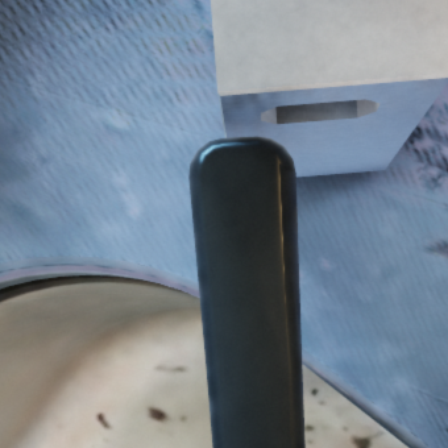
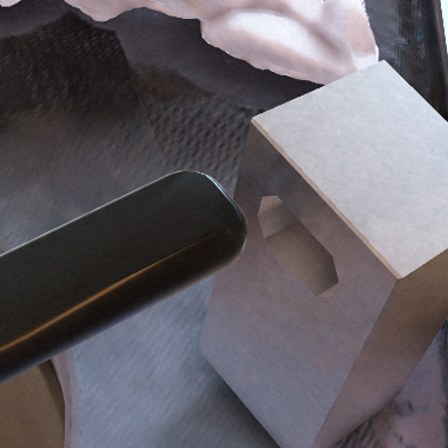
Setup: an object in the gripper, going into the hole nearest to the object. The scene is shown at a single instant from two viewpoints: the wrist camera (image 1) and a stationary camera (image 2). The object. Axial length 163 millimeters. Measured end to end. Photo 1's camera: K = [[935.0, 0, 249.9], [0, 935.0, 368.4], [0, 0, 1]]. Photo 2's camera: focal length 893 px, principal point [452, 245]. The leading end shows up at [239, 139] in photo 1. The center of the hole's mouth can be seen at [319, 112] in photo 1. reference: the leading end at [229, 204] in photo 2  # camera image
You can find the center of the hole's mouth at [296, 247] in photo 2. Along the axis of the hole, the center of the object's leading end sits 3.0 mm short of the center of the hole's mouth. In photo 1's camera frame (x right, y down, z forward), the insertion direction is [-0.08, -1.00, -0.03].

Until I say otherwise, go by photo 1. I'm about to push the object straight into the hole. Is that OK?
Not yet. Move the object 13.6 mm right and 1.3 mm closer to the camera. Then push it straight in.
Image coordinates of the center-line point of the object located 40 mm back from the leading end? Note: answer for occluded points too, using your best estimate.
[253, 378]
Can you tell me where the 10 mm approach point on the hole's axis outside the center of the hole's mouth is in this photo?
[324, 173]
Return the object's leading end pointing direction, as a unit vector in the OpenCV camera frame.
[-0.06, -1.00, -0.05]
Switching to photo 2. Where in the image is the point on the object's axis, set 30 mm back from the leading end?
[59, 287]
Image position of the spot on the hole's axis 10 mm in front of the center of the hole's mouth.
[247, 275]
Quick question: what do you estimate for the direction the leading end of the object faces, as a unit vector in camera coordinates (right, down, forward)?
[0.68, -0.44, 0.59]
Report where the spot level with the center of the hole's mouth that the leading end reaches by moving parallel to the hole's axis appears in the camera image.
[243, 196]
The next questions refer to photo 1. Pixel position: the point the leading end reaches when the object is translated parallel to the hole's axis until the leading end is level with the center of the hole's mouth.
[237, 121]
